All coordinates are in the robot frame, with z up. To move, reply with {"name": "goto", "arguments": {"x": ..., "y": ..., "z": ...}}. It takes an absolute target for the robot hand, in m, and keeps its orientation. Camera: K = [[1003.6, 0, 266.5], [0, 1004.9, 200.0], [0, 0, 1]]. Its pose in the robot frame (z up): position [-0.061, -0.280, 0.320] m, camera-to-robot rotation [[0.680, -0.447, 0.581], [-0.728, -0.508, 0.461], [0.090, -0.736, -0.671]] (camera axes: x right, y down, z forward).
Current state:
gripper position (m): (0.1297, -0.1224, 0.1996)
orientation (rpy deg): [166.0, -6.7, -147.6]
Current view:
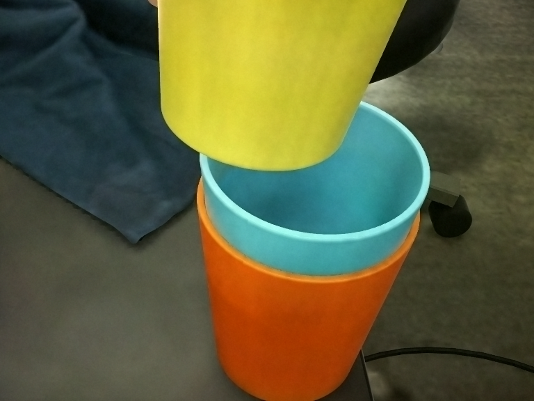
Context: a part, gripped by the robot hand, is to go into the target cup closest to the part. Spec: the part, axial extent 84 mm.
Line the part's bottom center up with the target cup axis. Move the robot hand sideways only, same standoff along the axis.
{"name": "goto", "arguments": {"x": 0.1618, "y": -0.1248, "z": 0.1996}}
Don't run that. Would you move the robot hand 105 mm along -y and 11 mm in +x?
{"name": "goto", "arguments": {"x": 0.1407, "y": -0.2274, "z": 0.1996}}
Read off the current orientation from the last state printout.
[166.0, -6.7, -147.6]
